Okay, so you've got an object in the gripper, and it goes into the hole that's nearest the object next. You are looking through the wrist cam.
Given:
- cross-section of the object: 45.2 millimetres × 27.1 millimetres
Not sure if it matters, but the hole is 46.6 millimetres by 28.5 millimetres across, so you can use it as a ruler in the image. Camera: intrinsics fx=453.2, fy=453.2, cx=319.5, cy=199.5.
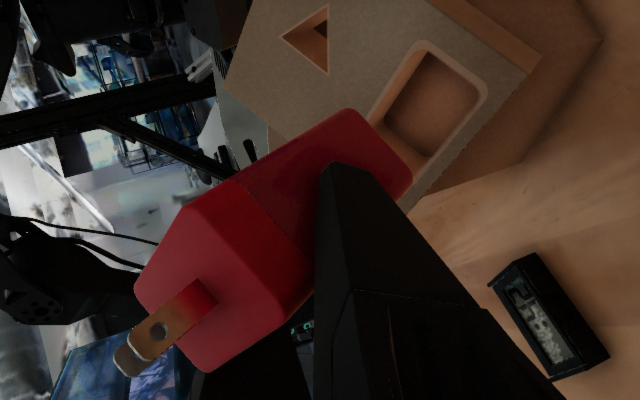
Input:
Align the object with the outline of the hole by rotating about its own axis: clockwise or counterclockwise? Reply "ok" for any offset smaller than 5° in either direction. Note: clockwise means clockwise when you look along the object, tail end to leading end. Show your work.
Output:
Across its leading end, its midline runs from [306, 149] to [369, 219]
Matched to the hole, that would run from [302, 154] to [373, 215]
So it's rolled about 10° clockwise
Answer: Counterclockwise
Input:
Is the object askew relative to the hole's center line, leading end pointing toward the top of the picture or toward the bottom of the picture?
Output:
Up
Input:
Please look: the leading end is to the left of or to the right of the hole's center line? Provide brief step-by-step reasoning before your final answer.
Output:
Leading end at [337, 184], hole at [413, 119]
Gap along the axis ≈ 57.1 mm
Pushed straight in, it lands at [407, 124]
Its miss has a component of 6.0 px left
Scale that way ≈ 2.55 px/mm
Offset = 6.0 / 2.55 = 2.4 mm
Answer: Left
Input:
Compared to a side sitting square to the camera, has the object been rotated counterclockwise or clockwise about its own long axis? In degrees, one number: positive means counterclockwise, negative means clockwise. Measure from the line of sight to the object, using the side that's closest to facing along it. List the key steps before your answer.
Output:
Across its leading end, its midline runs from [306, 149] to [369, 219]
Square to the camera, that would run from [307, 148] to [367, 220]
So it's rolled about 3° counterclockwise
Answer: +3
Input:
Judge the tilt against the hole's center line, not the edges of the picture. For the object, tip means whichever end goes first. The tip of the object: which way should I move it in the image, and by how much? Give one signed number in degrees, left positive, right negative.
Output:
3°
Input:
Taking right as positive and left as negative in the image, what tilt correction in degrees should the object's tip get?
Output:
-3°
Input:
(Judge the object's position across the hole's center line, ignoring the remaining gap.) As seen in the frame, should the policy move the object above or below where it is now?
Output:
Above
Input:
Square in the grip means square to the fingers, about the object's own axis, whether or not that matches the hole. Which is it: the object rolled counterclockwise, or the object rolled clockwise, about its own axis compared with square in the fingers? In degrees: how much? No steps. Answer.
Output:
1° counterclockwise
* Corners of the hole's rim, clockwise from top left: [418, 43], [484, 92], [409, 184], [355, 140]
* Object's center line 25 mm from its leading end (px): [285, 227]
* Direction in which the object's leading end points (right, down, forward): [0.54, -0.45, 0.71]
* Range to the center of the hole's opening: 17.7 cm
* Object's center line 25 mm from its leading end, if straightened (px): [290, 225]
